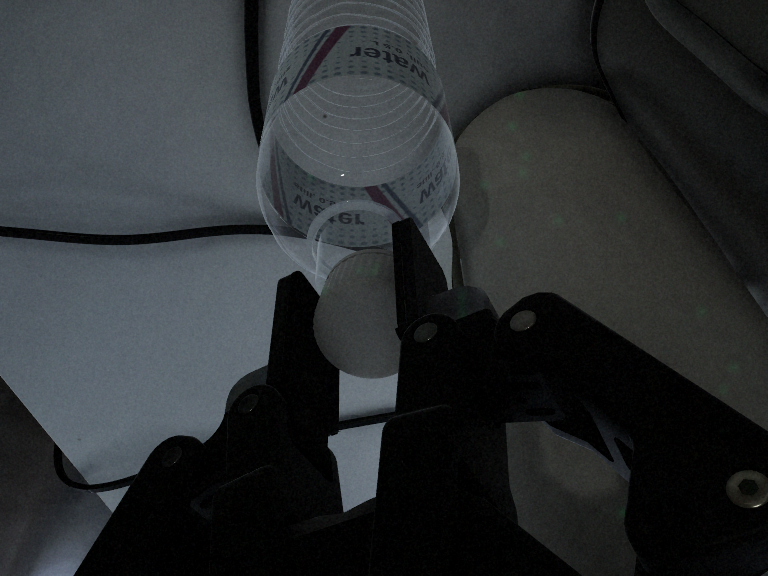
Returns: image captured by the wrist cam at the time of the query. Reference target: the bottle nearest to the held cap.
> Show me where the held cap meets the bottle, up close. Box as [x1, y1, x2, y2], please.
[260, 190, 470, 400]
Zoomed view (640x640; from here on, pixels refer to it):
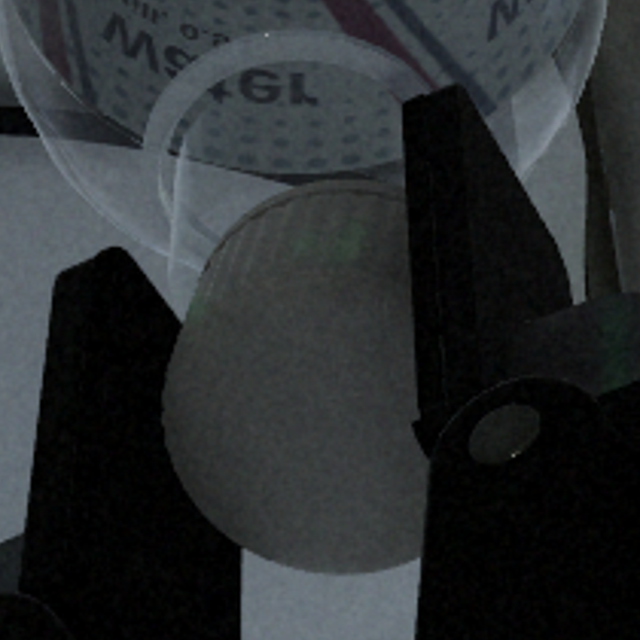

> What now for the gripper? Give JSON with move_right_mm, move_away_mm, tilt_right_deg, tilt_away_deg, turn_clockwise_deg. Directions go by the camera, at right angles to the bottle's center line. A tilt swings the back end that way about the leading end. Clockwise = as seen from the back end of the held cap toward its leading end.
{"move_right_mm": -4.8, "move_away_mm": -0.2, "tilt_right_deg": 7, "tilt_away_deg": 16, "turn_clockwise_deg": 0}
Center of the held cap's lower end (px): (354, 331)
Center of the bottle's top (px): (297, 285)
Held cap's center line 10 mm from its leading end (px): (342, 384)
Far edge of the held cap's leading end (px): (350, 474)
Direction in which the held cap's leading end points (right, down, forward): [0.09, -0.41, 0.91]
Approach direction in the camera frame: [-0.03, -0.65, 0.76]
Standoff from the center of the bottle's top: 5.9 mm
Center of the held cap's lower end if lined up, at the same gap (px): (297, 330)
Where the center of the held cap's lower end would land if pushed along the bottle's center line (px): (353, 285)
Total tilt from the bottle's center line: 17.6 degrees
